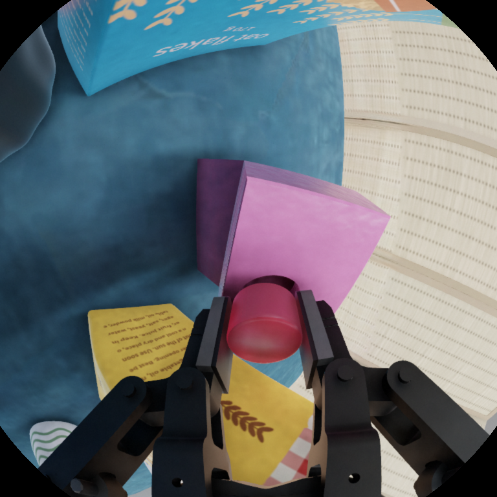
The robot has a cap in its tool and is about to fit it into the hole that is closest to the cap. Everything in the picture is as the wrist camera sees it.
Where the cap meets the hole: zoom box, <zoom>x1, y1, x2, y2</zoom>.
<zoom>200, 220, 320, 340</zoom>
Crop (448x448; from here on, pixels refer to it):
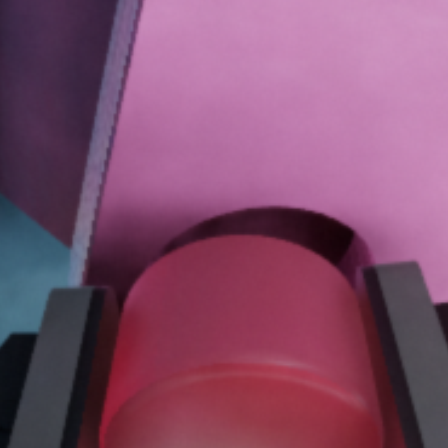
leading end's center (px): (241,334)
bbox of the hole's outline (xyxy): [137, 206, 378, 373]
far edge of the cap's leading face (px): (252,415)
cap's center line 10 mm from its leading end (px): (241,391)
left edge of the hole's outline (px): (139,315)
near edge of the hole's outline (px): (247,208)
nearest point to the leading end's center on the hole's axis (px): (264,331)
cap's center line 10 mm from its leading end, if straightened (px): (249,400)
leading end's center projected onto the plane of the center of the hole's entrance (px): (237,301)
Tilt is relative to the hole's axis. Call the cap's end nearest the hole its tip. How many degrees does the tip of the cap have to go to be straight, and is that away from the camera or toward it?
9°, toward the camera
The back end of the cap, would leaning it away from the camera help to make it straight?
Yes
